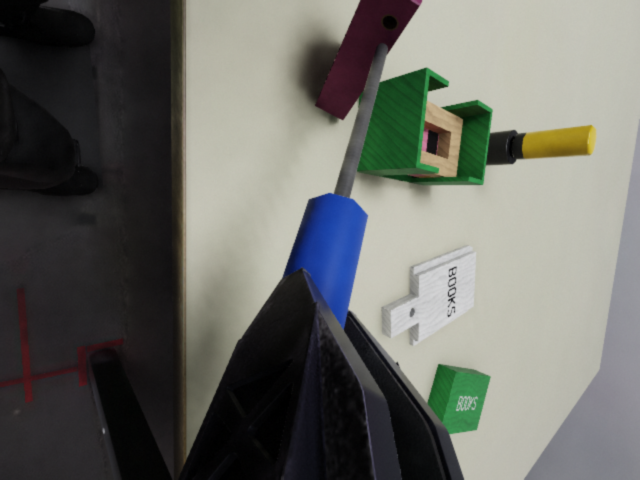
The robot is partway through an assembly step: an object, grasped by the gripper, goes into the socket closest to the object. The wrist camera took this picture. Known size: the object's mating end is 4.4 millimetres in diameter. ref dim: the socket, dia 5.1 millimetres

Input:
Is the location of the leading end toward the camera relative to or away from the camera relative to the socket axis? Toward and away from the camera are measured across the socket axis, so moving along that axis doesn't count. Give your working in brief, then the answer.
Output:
Leading end at (382, 46), socket at (389, 22)
Gap along the axis ≈ 1.5 mm
Pushed straight in, it lands at (384, 43)
Its miss has a component of 21.3 px away from the camera
Scale that way ≈ 2.31 px/mm
Offset = 21.3 / 2.31 = 9.2 mm
=> away
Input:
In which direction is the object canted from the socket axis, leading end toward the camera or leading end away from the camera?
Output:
away
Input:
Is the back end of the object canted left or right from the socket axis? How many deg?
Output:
right, 4 deg
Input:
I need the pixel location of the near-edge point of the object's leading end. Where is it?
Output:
(384, 41)
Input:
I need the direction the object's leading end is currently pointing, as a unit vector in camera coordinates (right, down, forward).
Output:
[0.24, -0.83, 0.49]
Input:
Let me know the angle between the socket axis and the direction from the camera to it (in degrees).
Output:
45 deg
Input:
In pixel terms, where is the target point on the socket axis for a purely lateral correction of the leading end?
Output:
(388, 26)
